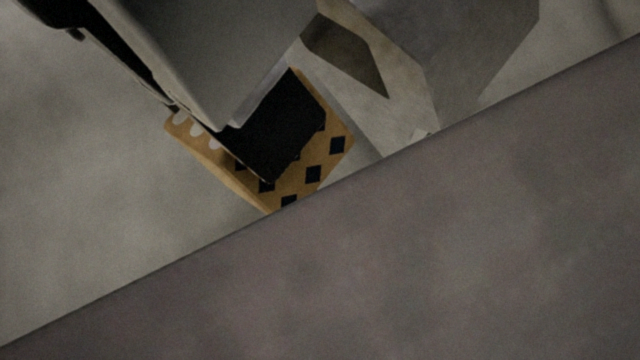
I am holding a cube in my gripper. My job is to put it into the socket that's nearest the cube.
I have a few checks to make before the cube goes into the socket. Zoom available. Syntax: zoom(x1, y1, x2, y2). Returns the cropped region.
zoom(160, 0, 450, 290)
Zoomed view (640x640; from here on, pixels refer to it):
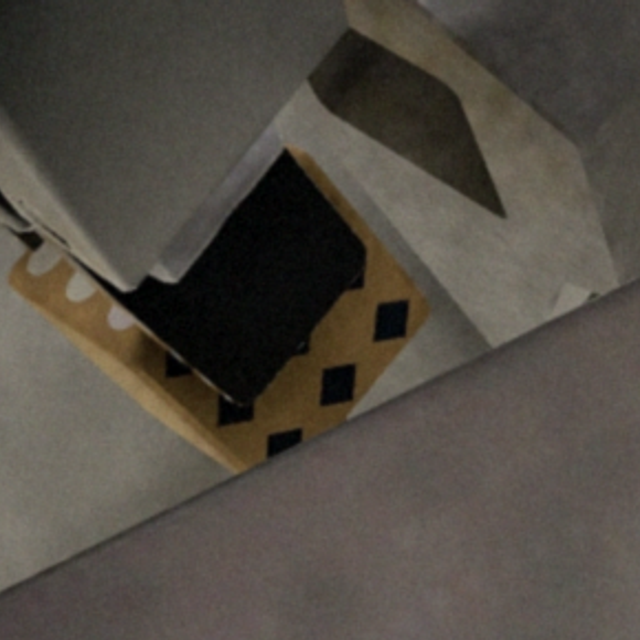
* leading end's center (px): (302, 198)
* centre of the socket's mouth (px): (381, 99)
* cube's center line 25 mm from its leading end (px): (161, 364)
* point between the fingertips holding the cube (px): (206, 266)
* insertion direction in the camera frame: [0.62, -0.77, 0.12]
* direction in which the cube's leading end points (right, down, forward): [0.63, -0.76, 0.14]
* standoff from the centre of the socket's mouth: 15.6 mm
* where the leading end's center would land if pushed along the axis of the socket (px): (387, 95)
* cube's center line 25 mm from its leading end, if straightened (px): (163, 366)

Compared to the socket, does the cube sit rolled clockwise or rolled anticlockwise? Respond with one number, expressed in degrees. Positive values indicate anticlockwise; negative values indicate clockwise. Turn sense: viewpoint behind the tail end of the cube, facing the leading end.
22

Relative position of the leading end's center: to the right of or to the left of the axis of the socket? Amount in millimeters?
right, 0.3 mm

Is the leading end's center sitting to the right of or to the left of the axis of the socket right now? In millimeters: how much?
right, 0.3 mm

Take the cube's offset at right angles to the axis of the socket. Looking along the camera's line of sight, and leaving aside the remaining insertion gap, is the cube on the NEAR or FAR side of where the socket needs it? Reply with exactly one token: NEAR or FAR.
NEAR

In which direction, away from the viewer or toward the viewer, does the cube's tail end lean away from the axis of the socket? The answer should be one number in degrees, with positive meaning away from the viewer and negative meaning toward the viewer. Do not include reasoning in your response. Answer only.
-1
